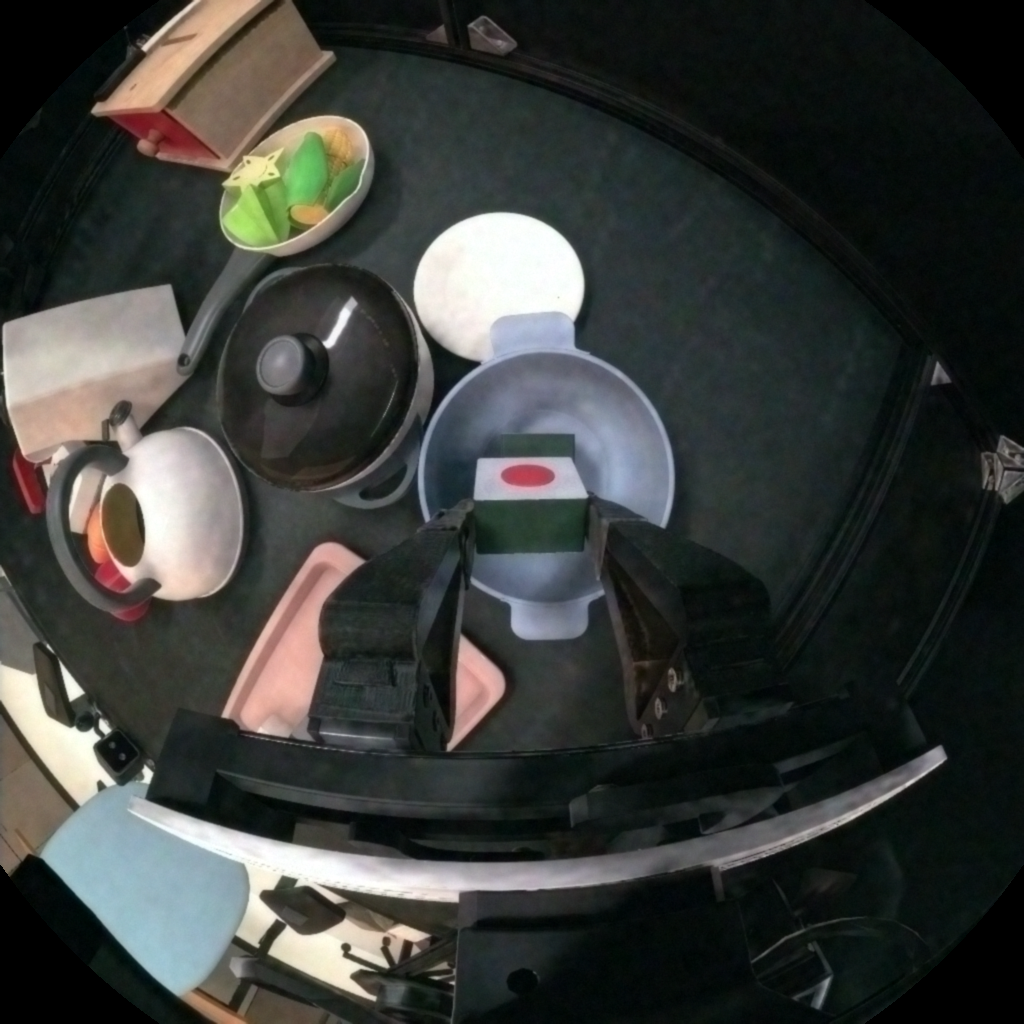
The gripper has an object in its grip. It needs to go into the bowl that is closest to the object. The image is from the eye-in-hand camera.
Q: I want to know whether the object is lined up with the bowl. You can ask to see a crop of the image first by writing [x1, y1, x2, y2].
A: [260, 190, 740, 670]
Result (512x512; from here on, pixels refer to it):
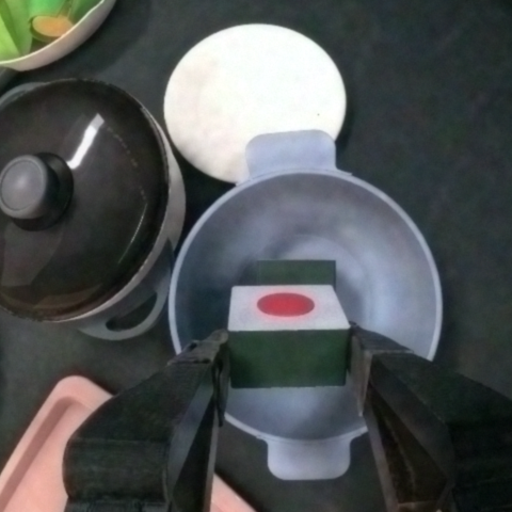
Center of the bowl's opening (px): (307, 308)
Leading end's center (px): (282, 310)
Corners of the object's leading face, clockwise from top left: (232, 286), (331, 284), (329, 334), (234, 336)
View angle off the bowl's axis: 4°
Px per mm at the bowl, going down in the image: 2.4
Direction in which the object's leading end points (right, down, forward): [-0.03, -0.47, 0.88]
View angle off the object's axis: 24°
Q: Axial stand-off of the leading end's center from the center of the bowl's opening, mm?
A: Hard to tell from nearly end-on: roughly 6 to 26 mm. A side view would settle it.
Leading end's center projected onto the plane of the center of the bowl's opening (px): (282, 308)
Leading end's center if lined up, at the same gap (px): (310, 311)
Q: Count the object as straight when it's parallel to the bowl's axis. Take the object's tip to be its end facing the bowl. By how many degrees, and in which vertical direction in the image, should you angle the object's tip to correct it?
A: 21° down
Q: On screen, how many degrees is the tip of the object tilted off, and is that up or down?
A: 21°, up
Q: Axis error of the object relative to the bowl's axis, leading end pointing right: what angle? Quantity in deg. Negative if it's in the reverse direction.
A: -4
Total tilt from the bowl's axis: 21°
